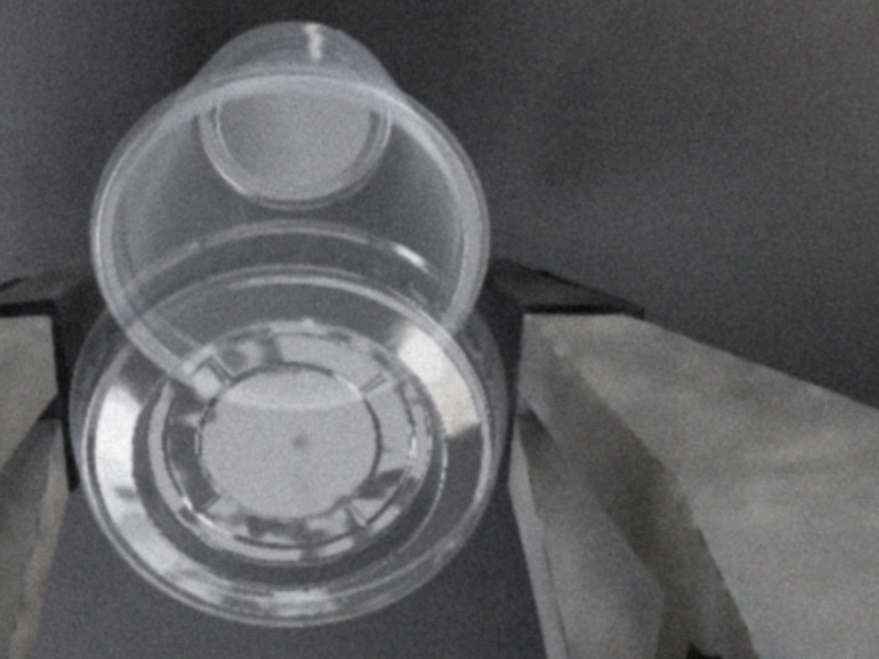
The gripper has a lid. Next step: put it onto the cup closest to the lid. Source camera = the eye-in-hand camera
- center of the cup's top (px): [290, 252]
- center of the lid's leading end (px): [289, 421]
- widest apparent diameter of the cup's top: 404 px
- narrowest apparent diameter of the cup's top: 348 px
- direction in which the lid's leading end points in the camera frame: [-0.02, -0.37, 0.93]
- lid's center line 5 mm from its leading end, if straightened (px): [289, 450]
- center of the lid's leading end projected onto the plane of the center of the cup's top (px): [291, 368]
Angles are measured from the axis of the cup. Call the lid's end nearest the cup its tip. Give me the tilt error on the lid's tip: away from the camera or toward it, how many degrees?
Away from the camera, 6°
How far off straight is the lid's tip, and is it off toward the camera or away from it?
6°, away from the camera
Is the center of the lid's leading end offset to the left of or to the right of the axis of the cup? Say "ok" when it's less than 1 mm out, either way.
ok
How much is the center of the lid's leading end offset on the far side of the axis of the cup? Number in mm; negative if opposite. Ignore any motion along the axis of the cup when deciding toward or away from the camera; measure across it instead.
15.2
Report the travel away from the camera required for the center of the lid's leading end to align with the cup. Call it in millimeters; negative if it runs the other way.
-15.2
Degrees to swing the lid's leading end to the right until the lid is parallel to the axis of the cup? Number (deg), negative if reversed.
1
